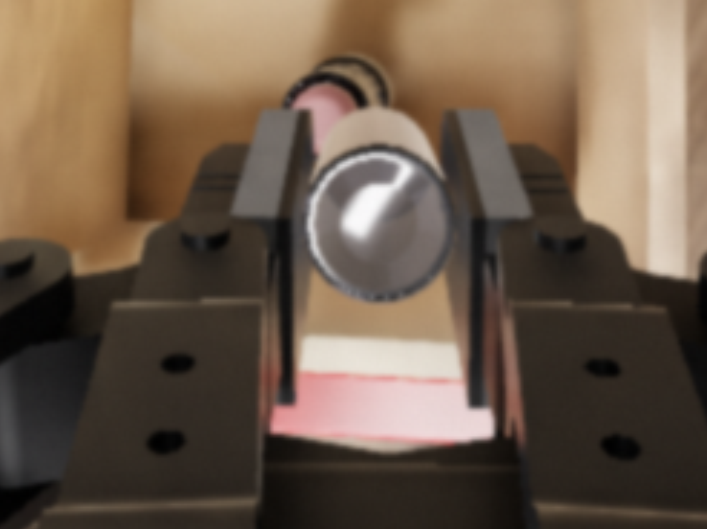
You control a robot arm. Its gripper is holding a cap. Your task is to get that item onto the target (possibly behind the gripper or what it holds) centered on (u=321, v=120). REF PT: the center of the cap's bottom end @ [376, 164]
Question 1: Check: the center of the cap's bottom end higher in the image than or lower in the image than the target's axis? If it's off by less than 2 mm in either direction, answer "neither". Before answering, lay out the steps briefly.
Leading end at [376, 164], target at [321, 120]
Gap along the axis ≈ 2.8 mm
Pushed straight on, it lands at [377, 162]
Its miss has a component of 40.9 px down in the image
Scale that way ≈ 6.05 px/mm
Offset = 40.9 / 6.05 = 6.8 mm
Answer: lower
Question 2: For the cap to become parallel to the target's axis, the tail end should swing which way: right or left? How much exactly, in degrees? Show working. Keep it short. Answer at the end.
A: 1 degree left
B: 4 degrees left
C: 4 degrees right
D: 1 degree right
Leading end at [376, 164]
50 mm back along its center line: [378, 215]
If it were straight, that would be at [350, 212]
The difference has a component of 28.0 px right
At about 8.27 px/mm, that's 28.0 / 8.27 = 3.4 mm
Its tail end leans asin(3.4 / 50) = 4° that way, so its leading end points left
Answer: B
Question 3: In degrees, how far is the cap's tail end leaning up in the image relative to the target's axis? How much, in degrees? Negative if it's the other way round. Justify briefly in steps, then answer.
Leading end at [376, 164]
50 mm back along its center line: [378, 215]
If it were straight, that would be at [350, 212]
The difference has a component of 3.5 px down in the image
At about 8.43 px/mm, that's 3.5 / 8.43 = 0.4 mm
Its tail end leans asin(0.4 / 50) = 0° that way
Answer: 0
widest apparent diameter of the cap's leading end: 115 px
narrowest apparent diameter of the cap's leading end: 112 px
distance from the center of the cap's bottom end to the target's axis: 11.5 mm
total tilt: 4 degrees
